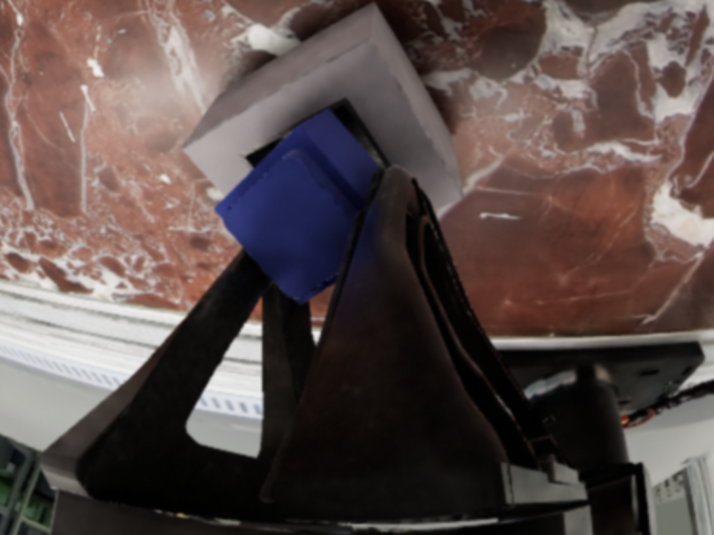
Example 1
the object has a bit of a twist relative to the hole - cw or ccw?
ccw
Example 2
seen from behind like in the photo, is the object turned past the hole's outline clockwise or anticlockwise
anticlockwise
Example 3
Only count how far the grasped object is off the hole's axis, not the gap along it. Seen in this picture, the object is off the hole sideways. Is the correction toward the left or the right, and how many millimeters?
Toward the left, 1.4 mm
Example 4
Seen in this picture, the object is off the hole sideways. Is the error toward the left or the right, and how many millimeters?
Toward the right, 1.4 mm
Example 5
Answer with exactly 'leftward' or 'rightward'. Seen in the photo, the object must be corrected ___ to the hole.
leftward
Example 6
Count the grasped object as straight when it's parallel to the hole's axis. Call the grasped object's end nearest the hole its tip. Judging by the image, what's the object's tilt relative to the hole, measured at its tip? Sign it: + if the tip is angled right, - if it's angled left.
15°
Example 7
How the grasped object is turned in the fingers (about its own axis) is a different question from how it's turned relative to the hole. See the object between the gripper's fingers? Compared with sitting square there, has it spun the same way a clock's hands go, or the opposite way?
It has spun the opposite way to a clock's hands, by 13°.
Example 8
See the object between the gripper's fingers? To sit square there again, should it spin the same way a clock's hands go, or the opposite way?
It should spin the same way as a clock's hands, by 13°.
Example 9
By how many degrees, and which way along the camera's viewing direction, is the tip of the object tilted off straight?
14° away from the camera
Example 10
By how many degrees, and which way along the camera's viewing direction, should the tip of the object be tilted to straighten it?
14° toward the camera
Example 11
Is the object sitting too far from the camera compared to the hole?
No
